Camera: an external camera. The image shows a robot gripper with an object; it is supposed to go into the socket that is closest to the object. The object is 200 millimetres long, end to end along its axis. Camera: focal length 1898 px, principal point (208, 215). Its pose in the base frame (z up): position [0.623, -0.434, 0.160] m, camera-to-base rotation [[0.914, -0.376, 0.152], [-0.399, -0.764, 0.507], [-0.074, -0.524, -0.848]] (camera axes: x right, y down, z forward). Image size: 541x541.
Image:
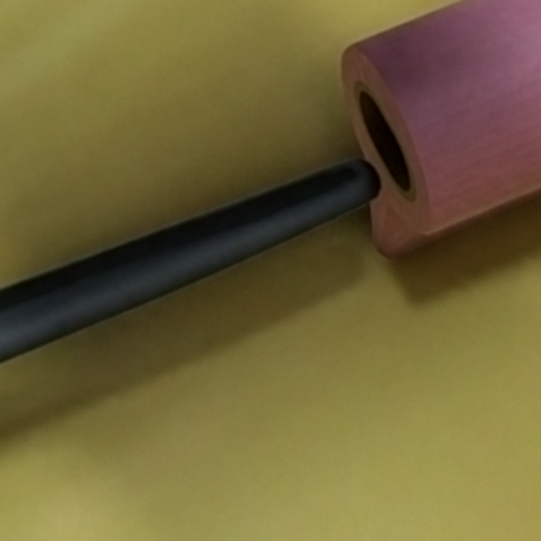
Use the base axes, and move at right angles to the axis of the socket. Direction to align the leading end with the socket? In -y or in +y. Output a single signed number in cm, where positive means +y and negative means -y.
0.2

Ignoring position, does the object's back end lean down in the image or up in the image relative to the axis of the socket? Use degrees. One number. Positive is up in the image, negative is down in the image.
1

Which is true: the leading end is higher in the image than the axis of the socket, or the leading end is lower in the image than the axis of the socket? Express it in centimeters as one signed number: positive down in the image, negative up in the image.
0.2

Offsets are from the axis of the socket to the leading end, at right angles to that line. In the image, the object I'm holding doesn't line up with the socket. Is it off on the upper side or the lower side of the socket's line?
lower

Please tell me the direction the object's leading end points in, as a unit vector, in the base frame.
[1.00, -0.01, -0.02]

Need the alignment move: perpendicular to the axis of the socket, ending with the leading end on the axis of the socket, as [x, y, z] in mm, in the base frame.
[0.0, 2.1, 1.1]

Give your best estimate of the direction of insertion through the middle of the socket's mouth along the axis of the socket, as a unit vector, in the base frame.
[1.00, 0.00, 0.00]
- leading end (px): (377, 173)
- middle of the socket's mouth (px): (384, 141)
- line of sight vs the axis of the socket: 76°
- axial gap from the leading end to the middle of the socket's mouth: 0.2 cm
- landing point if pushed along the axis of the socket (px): (395, 166)
